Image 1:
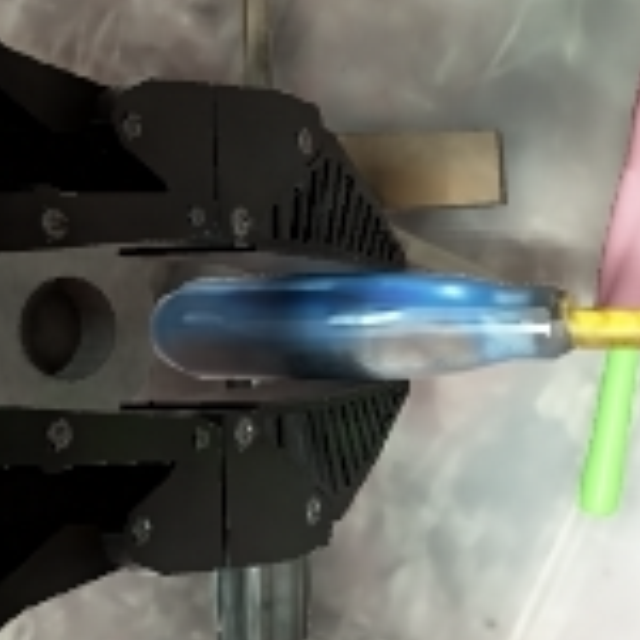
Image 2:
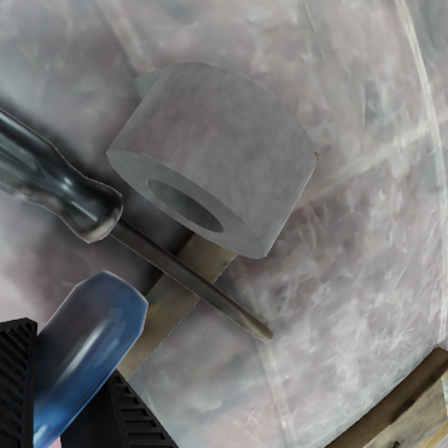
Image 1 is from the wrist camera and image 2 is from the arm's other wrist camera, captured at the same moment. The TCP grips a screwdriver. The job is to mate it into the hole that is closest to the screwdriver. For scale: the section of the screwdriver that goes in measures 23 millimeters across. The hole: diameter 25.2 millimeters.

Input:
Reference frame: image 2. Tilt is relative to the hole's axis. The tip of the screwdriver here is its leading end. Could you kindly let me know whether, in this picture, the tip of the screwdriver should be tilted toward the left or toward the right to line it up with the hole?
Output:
The tip should be tilted toward the left.
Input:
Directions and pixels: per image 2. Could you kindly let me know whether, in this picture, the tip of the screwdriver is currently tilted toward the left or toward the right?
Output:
The tip is tilted toward the right.
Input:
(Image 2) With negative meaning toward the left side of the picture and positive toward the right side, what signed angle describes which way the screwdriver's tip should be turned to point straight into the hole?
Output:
-3.1°
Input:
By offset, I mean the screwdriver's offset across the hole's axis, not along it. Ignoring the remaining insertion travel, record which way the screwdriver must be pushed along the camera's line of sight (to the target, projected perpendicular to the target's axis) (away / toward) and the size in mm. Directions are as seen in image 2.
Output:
Toward, 2.7 mm
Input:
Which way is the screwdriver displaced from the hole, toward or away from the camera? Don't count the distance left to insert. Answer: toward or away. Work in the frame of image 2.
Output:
away
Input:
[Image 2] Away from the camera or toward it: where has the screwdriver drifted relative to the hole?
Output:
Away from it
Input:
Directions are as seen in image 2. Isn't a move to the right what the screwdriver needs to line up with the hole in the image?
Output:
Yes
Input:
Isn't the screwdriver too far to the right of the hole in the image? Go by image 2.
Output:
No
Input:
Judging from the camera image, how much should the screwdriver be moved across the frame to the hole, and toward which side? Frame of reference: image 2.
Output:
1.2 mm toward the right
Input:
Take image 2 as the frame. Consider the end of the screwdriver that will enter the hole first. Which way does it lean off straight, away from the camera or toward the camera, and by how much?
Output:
Toward the camera, 8.6°
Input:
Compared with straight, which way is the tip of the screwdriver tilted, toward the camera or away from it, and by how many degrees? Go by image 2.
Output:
Toward the camera, 8.6°
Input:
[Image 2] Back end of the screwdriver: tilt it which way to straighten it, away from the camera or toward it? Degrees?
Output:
Toward the camera, 8.6°
